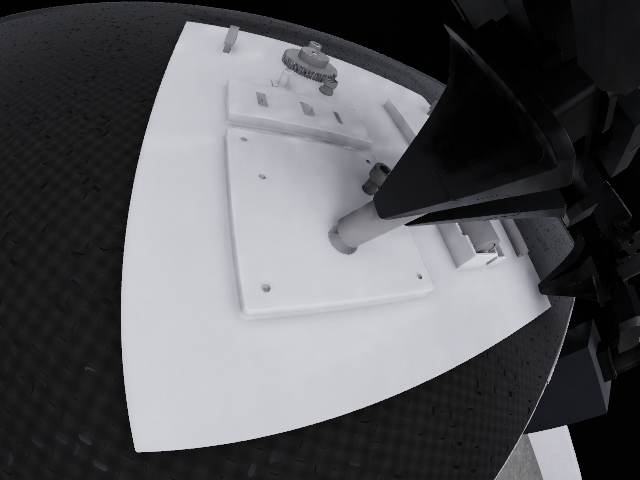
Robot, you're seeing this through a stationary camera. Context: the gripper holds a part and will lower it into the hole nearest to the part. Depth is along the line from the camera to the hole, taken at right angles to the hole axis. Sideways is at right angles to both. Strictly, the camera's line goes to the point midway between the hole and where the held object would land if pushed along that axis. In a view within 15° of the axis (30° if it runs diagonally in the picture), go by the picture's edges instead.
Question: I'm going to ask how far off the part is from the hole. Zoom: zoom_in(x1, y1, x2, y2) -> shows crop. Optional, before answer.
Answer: zoom_in(300, 200, 400, 300)
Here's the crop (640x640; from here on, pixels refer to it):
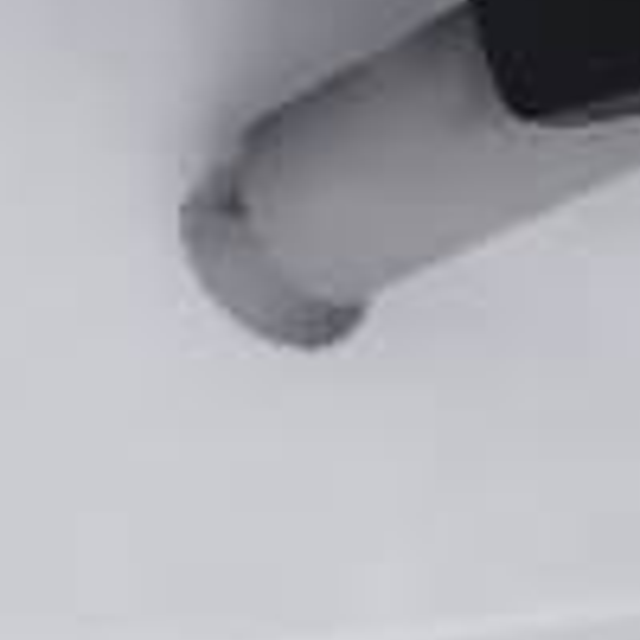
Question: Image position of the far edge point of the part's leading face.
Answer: x=347, y=163
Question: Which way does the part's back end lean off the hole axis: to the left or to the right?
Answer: Right
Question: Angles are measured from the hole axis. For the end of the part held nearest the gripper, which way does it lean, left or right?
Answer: right
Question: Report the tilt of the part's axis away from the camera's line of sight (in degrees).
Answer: 55°
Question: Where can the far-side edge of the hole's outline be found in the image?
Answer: x=328, y=198
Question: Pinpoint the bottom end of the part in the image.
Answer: x=308, y=209
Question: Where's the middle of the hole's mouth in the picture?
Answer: x=278, y=252
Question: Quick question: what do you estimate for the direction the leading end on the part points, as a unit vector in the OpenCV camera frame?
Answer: [-0.66, 0.36, 0.66]
